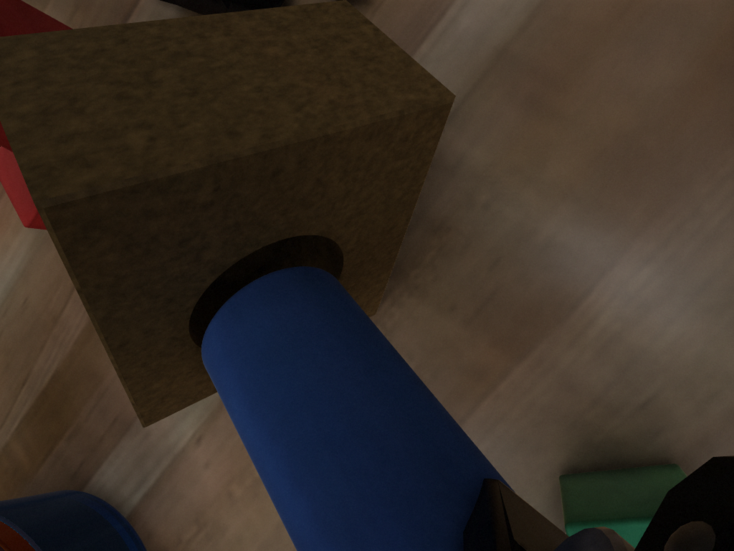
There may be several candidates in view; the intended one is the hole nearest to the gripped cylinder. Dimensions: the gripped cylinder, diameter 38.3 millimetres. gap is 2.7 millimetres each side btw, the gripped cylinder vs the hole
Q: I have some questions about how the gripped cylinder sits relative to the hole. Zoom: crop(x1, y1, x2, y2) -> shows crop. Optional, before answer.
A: crop(130, 101, 580, 551)
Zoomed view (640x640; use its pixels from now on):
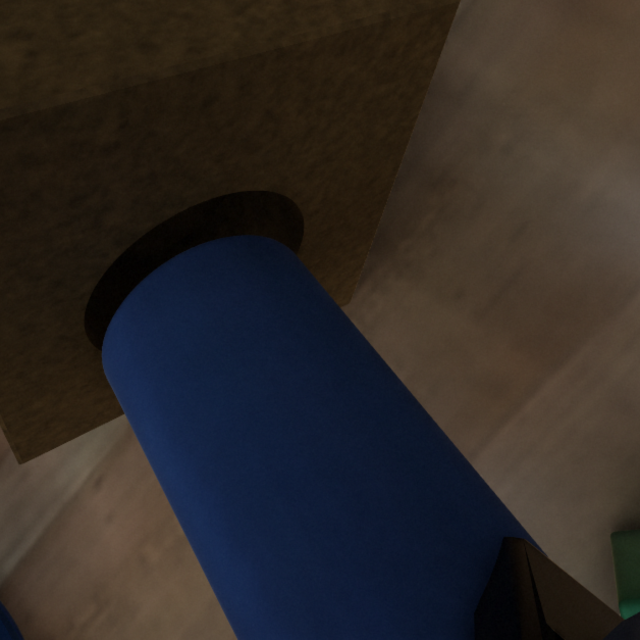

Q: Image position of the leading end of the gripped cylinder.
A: (207, 318)

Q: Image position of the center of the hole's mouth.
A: (202, 279)

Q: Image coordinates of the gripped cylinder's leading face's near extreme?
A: (166, 257)

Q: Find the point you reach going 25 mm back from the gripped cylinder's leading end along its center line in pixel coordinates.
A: (278, 426)

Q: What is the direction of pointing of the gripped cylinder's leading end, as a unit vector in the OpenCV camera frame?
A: [-0.55, -0.61, 0.57]

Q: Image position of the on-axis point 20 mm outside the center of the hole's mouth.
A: (259, 366)

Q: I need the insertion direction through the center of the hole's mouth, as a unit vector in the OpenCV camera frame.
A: [-0.56, -0.71, 0.42]

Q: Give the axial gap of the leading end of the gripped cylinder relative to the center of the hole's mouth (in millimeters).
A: 7.2

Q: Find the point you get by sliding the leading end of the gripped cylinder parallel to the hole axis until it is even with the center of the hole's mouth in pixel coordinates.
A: (188, 288)

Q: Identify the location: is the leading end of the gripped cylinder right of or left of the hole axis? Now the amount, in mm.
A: 3.0 mm left

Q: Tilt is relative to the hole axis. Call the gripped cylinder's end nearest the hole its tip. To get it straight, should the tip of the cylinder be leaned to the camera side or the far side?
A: Lean it 10° to the camera side.

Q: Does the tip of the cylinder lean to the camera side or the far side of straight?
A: It leans to the far side, by 10°.

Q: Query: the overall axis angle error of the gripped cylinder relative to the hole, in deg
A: 10
